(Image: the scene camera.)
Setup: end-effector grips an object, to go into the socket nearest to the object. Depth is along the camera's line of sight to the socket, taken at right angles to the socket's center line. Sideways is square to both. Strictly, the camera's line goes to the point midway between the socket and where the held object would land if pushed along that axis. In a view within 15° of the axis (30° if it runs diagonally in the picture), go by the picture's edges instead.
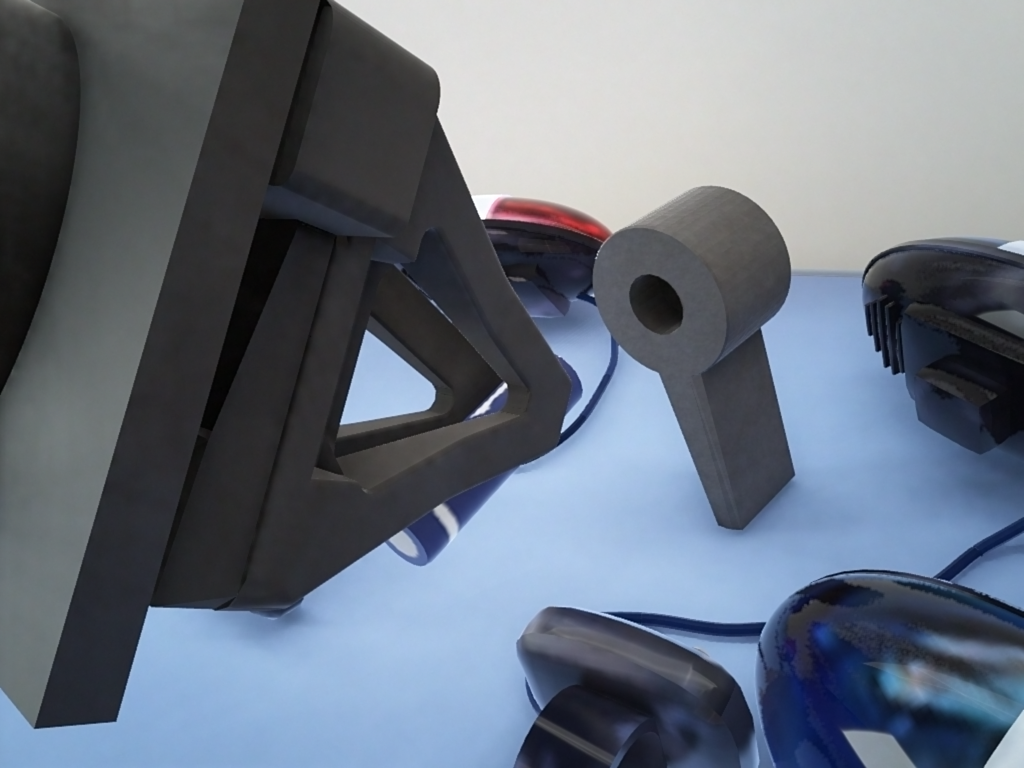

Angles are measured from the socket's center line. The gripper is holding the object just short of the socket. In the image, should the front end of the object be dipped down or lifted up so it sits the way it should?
down
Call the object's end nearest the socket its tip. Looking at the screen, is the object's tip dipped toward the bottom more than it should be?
No
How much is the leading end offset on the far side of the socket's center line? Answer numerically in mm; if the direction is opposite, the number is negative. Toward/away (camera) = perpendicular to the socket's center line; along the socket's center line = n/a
2.2
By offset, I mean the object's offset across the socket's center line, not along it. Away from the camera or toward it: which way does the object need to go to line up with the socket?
toward
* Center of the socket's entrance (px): (655, 304)
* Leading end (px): (558, 374)
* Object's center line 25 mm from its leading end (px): (486, 449)
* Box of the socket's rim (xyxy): [629, 274, 683, 334]
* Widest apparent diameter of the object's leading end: 66 px
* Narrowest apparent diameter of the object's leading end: 39 px
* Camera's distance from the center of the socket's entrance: 19.4 cm
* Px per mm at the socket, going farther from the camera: 3.1
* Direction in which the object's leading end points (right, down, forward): [0.59, -0.59, 0.55]
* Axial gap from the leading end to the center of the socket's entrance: 32.2 mm
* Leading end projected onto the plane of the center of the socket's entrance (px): (651, 310)
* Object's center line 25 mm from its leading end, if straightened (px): (473, 433)
